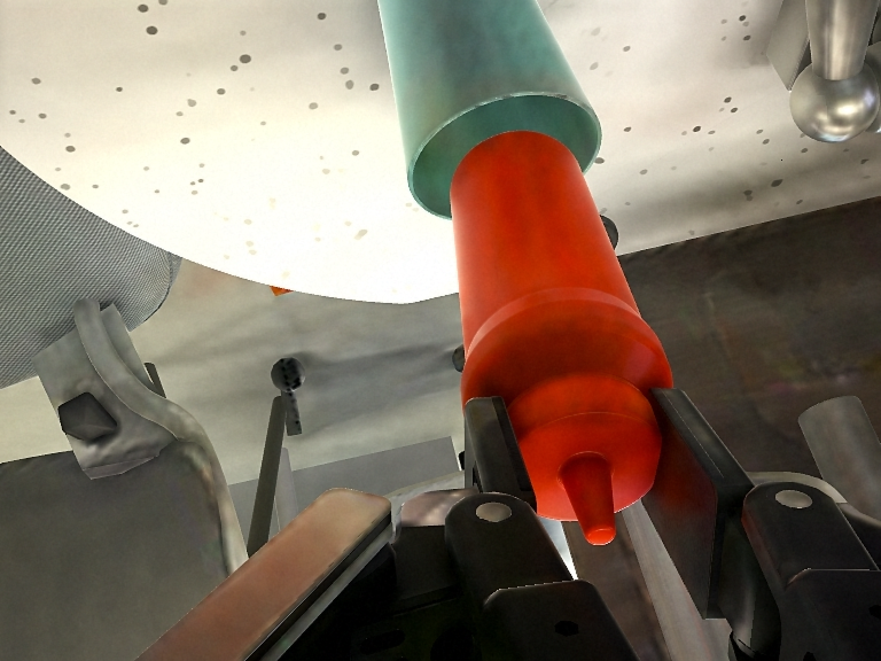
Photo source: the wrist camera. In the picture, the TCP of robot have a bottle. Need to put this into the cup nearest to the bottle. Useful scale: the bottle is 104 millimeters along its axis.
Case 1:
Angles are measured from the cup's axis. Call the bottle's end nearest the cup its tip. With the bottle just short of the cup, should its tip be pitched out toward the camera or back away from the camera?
Out toward the camera
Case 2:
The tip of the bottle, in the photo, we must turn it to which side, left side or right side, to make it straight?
left
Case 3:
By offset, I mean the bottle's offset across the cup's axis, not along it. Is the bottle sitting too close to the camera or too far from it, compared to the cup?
Too close
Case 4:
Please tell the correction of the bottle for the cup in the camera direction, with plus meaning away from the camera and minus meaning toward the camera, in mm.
+2.1 mm
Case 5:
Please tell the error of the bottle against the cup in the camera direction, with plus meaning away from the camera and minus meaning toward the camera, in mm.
-2.1 mm
